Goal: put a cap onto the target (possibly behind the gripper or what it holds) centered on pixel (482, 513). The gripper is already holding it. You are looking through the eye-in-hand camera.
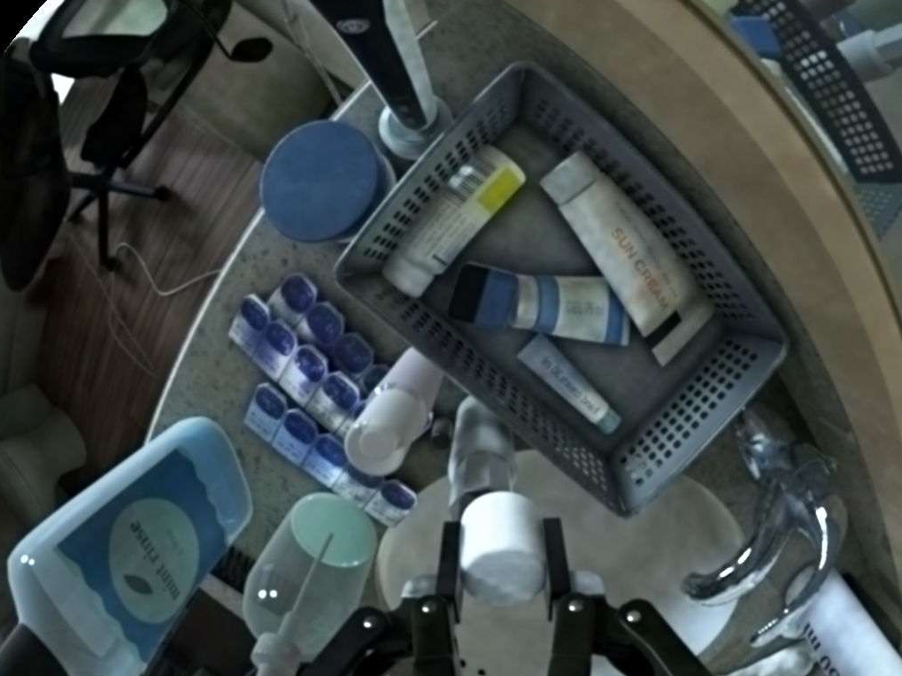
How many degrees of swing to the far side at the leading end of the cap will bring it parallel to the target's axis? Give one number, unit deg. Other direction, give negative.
3
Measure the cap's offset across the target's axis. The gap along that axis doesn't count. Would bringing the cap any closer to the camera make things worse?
No
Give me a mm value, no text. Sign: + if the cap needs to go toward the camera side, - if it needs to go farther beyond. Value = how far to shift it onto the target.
3
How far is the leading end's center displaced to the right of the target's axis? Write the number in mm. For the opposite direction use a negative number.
8
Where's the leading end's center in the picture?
[501, 522]
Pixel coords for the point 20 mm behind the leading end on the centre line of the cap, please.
[503, 553]
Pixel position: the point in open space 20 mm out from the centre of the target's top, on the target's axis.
[481, 542]
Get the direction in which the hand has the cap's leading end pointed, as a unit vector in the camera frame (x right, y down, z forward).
[0.00, -0.40, 0.92]
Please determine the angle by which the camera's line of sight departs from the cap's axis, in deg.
39 degrees
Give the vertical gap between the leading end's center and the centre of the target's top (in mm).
3 mm
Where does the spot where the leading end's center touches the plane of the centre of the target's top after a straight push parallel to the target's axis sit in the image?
[501, 518]
